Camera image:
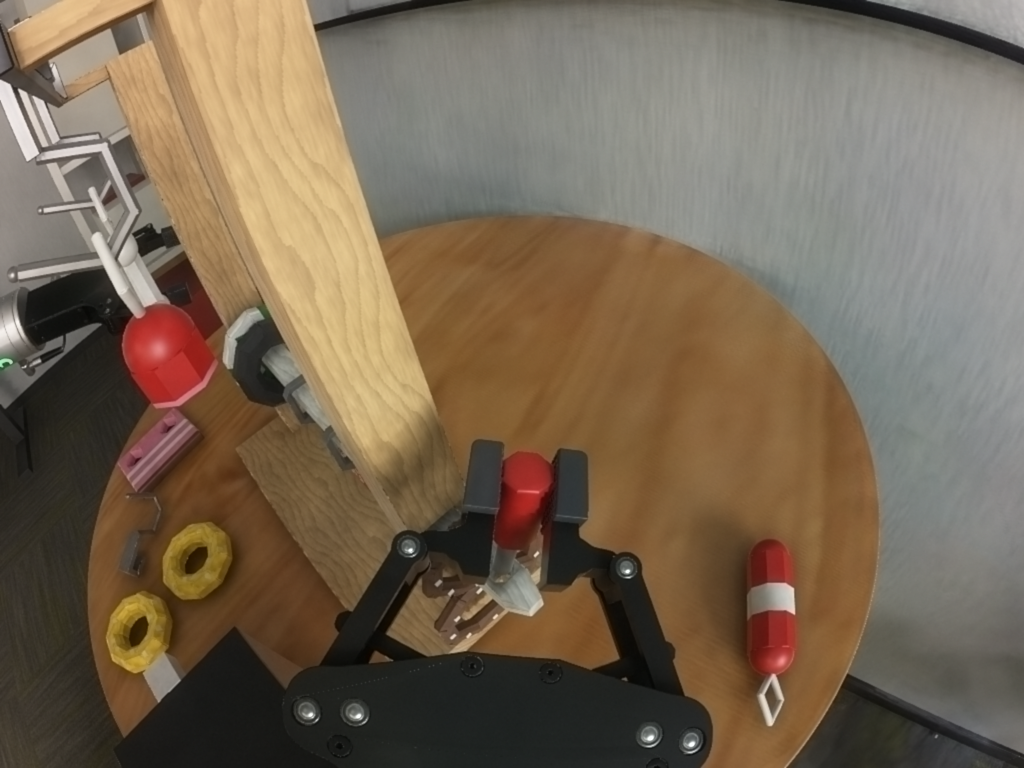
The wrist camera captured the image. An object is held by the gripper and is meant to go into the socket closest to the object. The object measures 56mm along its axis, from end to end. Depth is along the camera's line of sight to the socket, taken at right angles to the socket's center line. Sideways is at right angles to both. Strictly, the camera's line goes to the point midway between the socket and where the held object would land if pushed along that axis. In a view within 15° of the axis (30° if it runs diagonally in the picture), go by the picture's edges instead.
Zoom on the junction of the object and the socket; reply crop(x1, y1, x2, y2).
crop(460, 510, 560, 610)
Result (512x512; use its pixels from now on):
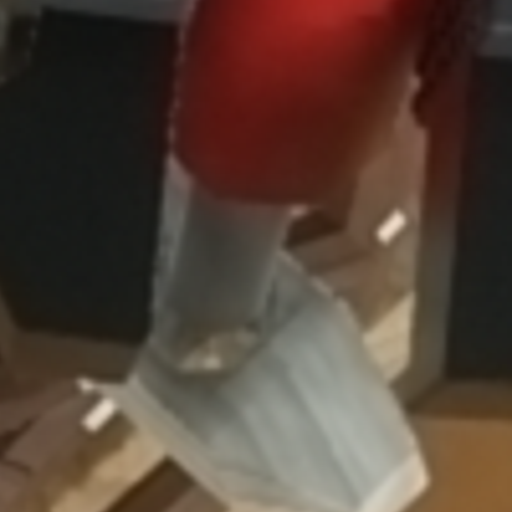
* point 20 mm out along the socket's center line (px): [146, 168]
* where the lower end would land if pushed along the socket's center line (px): [210, 325]
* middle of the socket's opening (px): [202, 310]
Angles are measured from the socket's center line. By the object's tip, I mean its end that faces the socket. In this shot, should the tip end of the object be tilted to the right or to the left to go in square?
It should be tilted to the right.
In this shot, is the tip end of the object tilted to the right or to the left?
It's tilted to the left.
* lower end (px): [206, 317]
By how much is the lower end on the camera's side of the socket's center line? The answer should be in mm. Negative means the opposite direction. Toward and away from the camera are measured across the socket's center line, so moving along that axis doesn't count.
1.2
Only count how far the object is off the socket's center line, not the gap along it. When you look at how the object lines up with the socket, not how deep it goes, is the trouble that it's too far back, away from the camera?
No
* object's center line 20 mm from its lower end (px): [248, 167]
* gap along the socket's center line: 1.3 mm
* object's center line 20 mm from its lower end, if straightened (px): [149, 174]
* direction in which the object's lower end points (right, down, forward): [-0.14, 0.72, 0.68]
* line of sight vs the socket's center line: 27°
